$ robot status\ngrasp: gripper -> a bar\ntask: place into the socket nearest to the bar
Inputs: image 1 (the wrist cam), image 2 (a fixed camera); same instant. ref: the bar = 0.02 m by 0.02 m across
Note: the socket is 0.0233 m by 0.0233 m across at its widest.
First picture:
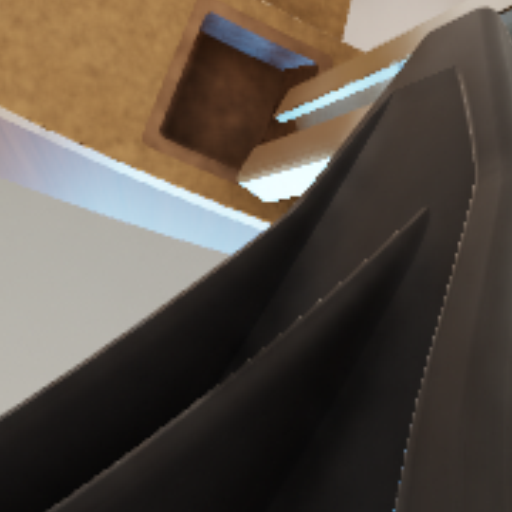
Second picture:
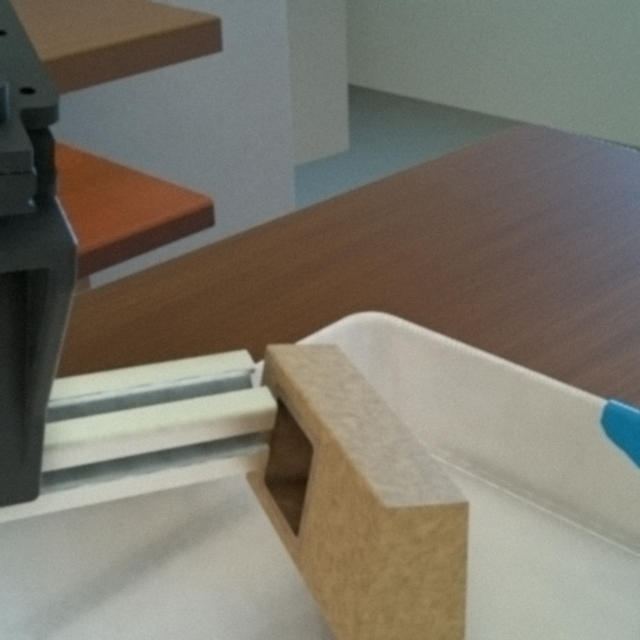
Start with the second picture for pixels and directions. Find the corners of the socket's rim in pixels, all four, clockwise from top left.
(277, 393), (314, 447), (297, 540), (263, 482)

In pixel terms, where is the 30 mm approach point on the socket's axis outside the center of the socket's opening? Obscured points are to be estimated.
(154, 473)

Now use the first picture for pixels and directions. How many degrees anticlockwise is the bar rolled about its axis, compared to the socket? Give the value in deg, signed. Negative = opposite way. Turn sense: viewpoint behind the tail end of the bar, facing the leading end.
-13

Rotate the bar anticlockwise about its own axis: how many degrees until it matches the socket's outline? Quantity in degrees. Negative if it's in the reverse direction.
13

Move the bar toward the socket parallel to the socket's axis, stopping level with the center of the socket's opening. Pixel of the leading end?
(300, 164)

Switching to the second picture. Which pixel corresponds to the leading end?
(255, 409)

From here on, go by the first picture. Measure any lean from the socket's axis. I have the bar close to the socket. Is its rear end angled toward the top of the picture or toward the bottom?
Top

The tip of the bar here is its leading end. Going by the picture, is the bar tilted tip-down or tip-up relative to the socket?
tip-down

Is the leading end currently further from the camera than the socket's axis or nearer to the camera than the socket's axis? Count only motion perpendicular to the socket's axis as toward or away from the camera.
further

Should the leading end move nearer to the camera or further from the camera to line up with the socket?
nearer

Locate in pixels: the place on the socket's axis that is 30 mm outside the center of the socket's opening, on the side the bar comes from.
(326, 85)

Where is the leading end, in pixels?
(310, 164)

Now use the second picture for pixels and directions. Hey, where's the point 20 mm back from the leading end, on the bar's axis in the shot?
(171, 424)

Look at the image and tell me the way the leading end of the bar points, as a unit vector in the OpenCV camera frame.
[0.90, -0.14, 0.41]

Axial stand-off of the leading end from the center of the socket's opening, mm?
3.7 mm

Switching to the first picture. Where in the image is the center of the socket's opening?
(242, 99)

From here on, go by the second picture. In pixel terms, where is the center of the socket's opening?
(287, 465)

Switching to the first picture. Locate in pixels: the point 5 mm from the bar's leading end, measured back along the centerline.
(323, 160)

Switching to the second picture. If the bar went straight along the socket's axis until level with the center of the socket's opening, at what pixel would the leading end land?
(270, 408)

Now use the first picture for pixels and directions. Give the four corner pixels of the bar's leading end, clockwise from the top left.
(291, 85), (380, 149), (329, 244), (234, 179)
